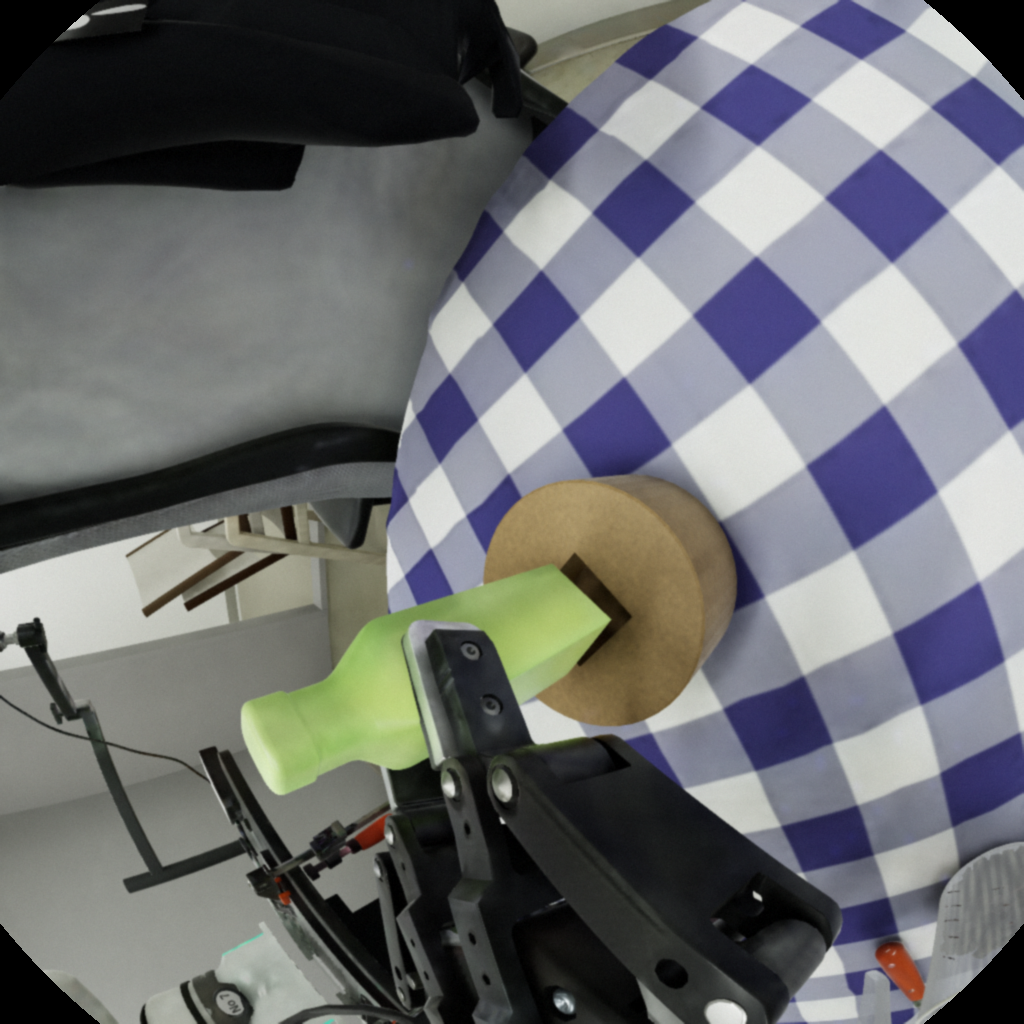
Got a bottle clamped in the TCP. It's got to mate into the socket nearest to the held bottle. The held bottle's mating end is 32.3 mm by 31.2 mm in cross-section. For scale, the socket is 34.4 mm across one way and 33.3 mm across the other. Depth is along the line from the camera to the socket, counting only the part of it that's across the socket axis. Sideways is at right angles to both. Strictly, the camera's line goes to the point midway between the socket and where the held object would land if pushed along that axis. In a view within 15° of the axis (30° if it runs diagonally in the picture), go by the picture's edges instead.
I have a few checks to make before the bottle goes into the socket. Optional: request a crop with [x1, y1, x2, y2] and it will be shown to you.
[310, 500, 760, 950]
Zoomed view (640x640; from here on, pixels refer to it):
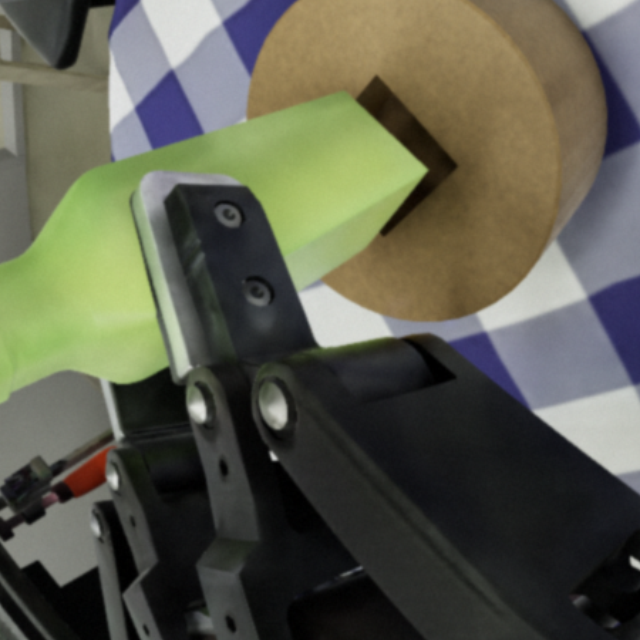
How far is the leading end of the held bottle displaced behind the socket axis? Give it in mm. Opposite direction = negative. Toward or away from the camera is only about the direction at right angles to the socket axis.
2
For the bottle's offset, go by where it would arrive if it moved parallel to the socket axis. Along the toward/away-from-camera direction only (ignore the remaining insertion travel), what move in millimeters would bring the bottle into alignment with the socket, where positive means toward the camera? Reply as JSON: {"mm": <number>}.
{"mm": 2}
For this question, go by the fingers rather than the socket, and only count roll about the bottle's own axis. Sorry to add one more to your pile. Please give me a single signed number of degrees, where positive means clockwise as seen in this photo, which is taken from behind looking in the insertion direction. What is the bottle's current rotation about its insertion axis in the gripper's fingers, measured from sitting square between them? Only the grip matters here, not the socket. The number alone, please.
-3
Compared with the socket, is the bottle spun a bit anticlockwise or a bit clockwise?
anticlockwise
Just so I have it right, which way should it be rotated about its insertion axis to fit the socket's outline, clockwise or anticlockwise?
Clockwise
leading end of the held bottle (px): (360, 168)
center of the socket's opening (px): (380, 158)
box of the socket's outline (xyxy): [312, 73, 459, 237]
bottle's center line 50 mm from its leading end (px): (230, 234)
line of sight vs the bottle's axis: 38°
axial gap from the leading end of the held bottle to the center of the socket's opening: 7 mm
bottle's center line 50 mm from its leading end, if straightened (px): (229, 234)
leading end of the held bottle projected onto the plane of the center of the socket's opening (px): (374, 161)
